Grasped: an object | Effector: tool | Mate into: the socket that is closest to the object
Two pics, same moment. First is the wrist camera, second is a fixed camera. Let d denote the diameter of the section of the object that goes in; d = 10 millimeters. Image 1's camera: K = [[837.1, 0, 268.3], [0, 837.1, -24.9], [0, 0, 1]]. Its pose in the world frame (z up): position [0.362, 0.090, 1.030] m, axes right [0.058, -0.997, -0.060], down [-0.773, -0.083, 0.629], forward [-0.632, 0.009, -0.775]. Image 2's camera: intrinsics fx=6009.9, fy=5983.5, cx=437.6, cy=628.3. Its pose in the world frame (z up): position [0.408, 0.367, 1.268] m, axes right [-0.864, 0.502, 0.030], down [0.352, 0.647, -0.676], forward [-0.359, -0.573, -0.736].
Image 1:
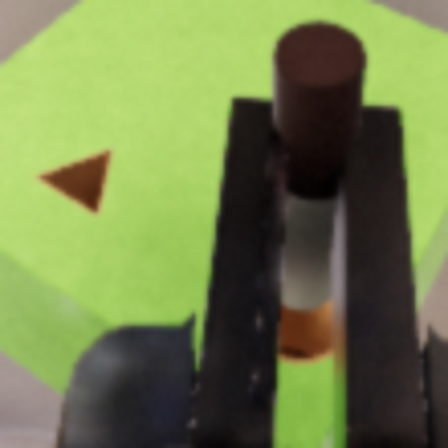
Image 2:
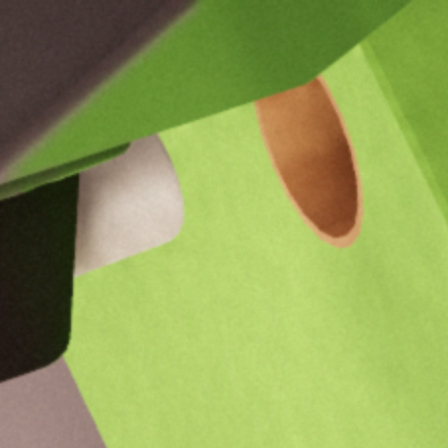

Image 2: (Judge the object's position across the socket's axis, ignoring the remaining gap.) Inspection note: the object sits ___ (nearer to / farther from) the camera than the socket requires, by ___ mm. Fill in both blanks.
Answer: Nearer to, 2.5 mm

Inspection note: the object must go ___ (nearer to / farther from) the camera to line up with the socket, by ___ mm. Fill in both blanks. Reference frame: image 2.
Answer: Farther from, 2.5 mm

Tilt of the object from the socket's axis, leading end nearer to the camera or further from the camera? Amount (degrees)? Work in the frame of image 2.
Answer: further, 1°
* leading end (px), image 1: (301, 279)
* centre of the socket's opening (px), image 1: (298, 309)
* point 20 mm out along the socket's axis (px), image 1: (310, 232)
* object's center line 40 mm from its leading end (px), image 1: (325, 81)
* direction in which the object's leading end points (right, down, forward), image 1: [-0.04, 0.77, 0.64]
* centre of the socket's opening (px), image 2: (306, 141)
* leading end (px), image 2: (154, 174)
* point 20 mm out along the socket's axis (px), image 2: (68, 229)
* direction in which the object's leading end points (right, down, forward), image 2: [0.85, -0.36, 0.38]
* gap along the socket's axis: 1.31 cm
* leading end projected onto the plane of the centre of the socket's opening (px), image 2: (310, 116)
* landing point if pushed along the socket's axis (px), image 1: (294, 327)

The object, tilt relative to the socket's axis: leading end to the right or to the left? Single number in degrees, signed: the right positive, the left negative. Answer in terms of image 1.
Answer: 1

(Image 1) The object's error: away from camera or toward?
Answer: Toward the camera.
